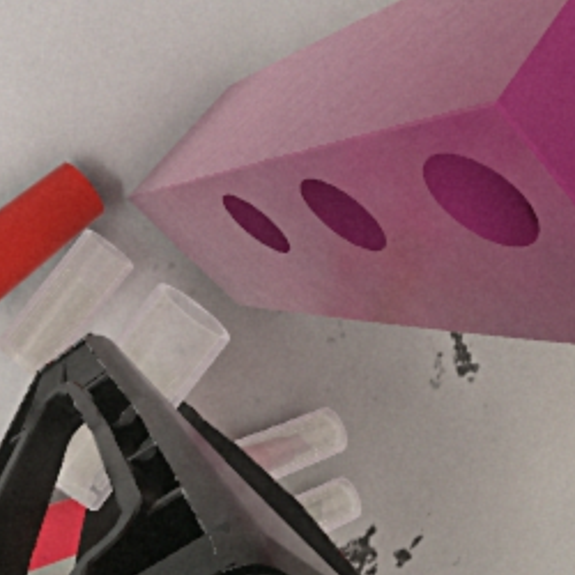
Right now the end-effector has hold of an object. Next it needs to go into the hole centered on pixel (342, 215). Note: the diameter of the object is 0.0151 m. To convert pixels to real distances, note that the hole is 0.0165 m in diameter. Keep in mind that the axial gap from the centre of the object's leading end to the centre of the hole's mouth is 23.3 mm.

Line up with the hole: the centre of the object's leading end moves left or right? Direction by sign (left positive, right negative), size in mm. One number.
-8.7
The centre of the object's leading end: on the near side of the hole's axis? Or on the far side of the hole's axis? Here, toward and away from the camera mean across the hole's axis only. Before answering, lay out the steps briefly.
Leading end at (194, 311), hole at (342, 215)
Gap along the axis ≈ 23.3 mm
Pushed straight in, it lands at (278, 210)
Its miss has a component of 35.9 px to the far side
Scale that way ≈ 2.06 px/mm
Offset = 35.9 / 2.06 = 17.4 mm
So: Far side
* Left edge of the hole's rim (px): (301, 182)
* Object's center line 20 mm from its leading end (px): (120, 405)
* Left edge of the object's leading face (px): (158, 283)
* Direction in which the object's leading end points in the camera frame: [0.58, -0.73, 0.36]
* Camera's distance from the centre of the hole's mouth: 13.1 cm
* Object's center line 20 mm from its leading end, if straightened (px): (117, 403)
